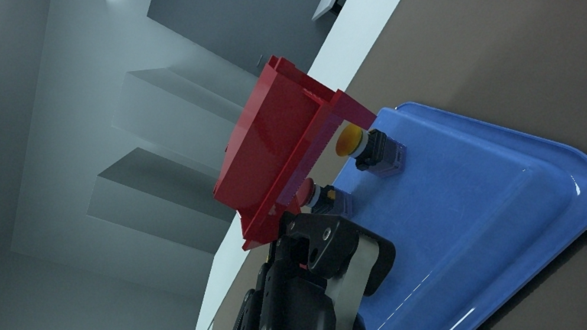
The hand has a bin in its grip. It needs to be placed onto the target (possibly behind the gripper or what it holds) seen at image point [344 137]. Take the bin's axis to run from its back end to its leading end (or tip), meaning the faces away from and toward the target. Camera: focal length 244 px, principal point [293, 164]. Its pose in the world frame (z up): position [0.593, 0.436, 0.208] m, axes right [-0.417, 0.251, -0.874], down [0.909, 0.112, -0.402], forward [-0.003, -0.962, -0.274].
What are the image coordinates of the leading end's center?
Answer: [313, 147]

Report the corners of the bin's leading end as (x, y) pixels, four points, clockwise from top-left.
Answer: [324, 88], [378, 116], [297, 234], [280, 163]

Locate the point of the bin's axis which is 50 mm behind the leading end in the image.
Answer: [270, 125]

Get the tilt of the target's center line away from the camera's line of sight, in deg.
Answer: 66 degrees

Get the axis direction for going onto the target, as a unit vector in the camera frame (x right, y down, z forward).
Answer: [0.87, 0.40, 0.27]

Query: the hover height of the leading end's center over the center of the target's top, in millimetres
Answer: 26.6 mm

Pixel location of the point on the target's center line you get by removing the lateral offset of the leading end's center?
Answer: [323, 126]

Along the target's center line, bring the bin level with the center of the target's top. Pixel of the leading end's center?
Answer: [335, 158]

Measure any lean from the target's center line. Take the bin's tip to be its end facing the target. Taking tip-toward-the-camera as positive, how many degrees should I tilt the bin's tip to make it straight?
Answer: 3 degrees

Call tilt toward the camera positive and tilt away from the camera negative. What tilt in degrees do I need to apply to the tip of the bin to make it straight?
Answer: +3°

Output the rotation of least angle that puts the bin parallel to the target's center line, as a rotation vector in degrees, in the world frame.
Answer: [3, 0, 0]

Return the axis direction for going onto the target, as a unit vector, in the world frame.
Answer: [0.00, 0.00, -1.00]

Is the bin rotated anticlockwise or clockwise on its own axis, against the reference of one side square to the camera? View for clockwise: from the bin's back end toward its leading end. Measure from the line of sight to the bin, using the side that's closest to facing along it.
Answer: clockwise

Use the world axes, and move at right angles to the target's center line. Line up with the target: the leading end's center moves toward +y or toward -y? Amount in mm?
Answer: Can't tell exactly from this view: somewhere between 5.0 mm -y and 5.0 mm +y. I'd look again from closer, or from another side.

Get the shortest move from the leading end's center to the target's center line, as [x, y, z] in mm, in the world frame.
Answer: [-23.6, 0.3, 0.0]
